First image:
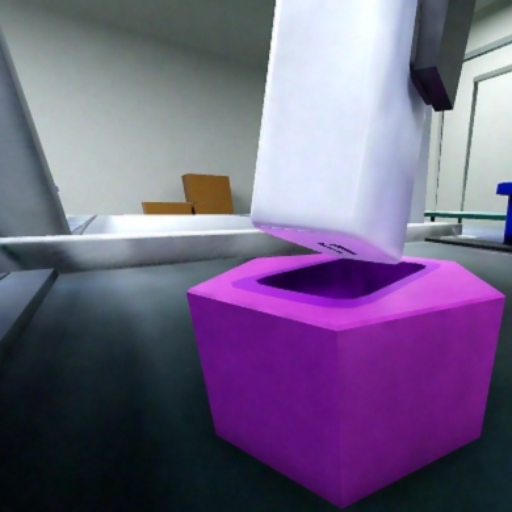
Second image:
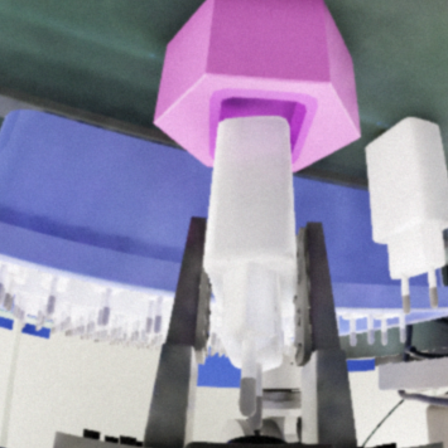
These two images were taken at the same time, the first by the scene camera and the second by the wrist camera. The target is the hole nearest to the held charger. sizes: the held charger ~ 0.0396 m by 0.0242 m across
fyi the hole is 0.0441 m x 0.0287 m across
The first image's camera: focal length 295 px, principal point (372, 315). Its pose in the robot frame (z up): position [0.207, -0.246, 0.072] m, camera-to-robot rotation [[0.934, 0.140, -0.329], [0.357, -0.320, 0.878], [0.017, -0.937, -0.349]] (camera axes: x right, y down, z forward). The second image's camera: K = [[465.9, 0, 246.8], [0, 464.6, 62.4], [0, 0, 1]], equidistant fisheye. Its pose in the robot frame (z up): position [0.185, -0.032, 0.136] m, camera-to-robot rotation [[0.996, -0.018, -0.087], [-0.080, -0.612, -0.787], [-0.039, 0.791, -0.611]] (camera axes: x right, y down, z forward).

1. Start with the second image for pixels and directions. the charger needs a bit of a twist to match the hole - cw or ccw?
cw
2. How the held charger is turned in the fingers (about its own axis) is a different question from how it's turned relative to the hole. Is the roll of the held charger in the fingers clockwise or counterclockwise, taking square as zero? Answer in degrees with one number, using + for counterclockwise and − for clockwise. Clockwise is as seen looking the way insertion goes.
8
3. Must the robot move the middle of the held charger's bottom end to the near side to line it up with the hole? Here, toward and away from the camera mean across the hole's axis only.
yes
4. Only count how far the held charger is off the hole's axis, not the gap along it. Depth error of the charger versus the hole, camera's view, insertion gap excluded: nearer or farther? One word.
farther
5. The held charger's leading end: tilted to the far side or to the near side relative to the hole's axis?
far side
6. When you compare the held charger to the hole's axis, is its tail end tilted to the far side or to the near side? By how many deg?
near side, 18 degrees
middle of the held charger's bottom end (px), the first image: (339, 249)
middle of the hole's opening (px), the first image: (352, 271)
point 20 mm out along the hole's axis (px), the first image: (351, 189)
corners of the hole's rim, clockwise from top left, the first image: (244, 281), (352, 255), (432, 264), (351, 303)
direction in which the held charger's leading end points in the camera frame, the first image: [-0.16, 0.98, 0.08]
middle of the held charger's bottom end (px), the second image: (257, 155)
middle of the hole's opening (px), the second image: (258, 132)
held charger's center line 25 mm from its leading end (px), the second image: (256, 211)
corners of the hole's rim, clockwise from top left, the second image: (219, 95), (309, 101), (289, 161), (217, 156)
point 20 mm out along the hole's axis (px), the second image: (256, 184)
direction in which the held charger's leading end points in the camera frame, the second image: [0.03, -0.57, 0.82]
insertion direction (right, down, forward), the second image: [0.04, -0.79, 0.61]
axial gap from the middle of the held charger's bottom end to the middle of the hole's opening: 6.4 mm
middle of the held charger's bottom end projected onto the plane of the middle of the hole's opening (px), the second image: (257, 140)
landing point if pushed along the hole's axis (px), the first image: (340, 276)
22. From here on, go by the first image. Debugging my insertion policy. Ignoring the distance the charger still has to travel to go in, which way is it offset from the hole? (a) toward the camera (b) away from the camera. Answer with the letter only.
a
